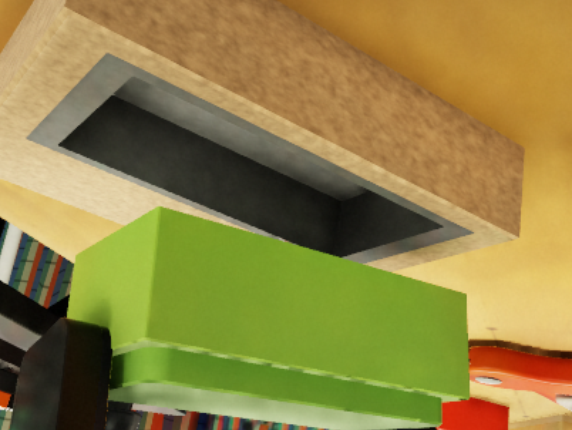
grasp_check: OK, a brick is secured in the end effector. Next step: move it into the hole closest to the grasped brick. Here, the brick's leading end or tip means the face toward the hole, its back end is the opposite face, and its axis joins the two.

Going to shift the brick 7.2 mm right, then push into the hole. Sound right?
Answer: Not yet. That move goes the wrong way. Tilt the brick's back end 6° left, pivoting on its leading end. Shift the brick 7.2 mm left. Then slide it straight in.
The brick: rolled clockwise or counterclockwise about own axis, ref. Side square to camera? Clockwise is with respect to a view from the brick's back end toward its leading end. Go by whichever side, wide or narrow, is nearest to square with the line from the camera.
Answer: clockwise
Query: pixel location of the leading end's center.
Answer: (277, 274)
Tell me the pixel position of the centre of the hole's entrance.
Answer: (253, 186)
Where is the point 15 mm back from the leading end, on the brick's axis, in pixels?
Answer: (272, 357)
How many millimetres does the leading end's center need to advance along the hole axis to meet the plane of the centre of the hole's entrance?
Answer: 16.1 mm
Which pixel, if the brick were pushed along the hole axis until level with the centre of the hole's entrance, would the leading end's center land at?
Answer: (291, 194)
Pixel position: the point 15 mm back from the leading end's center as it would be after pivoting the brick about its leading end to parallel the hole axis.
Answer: (262, 356)
